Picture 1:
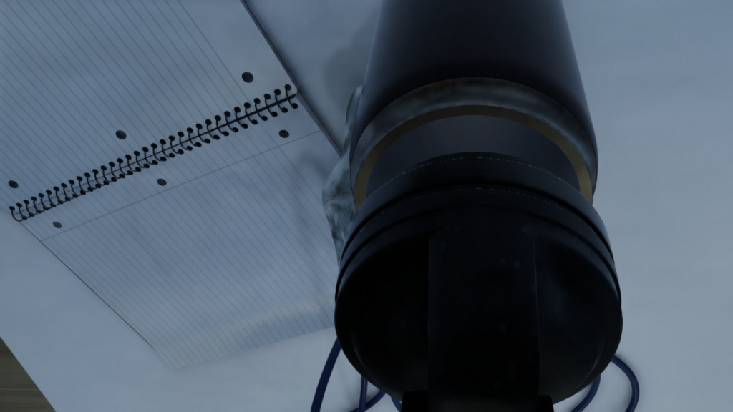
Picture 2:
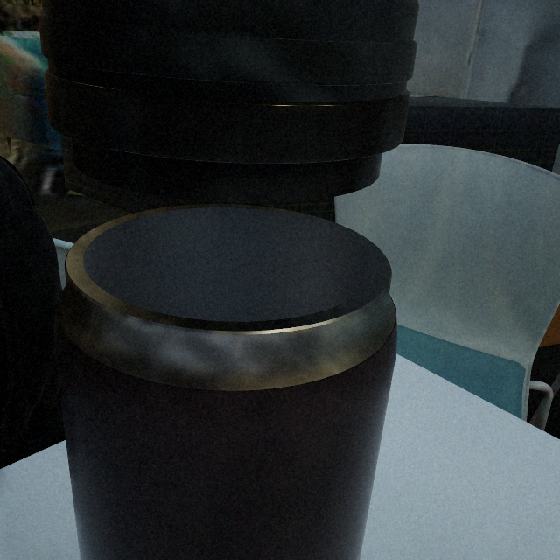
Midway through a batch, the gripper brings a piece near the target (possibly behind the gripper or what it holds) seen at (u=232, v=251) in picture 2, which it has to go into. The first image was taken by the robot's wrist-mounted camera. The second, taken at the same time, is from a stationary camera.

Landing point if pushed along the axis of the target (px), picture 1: (472, 198)
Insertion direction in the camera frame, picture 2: [-0.06, 0.90, 0.42]
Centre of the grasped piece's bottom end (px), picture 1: (473, 244)

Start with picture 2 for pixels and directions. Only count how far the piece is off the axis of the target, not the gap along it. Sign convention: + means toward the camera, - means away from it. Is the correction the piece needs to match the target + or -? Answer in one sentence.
The correction is +.
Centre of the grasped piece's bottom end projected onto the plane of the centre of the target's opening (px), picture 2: (228, 247)
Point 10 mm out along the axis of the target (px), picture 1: (471, 224)
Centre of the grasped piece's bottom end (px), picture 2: (230, 158)
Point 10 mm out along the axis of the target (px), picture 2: (233, 213)
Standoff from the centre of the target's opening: 2.25 cm

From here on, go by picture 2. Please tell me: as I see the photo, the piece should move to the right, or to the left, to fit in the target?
To the right
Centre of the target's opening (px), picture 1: (470, 204)
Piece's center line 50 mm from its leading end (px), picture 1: (475, 380)
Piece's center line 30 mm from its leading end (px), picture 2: (234, 17)
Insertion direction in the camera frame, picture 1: [0.11, -0.64, 0.76]
